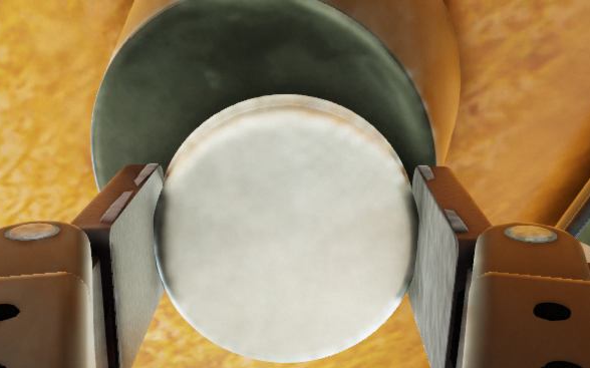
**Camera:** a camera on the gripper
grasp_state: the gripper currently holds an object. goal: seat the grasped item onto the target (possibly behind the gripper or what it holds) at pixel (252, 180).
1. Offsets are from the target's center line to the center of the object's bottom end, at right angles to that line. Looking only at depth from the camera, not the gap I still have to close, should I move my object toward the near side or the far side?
Toward the far side.

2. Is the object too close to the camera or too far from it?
Too close

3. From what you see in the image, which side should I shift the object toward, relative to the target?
The left

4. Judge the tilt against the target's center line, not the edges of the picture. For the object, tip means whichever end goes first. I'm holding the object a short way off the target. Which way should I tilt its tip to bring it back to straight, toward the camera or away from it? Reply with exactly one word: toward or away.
toward

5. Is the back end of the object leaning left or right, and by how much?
Right, 4°
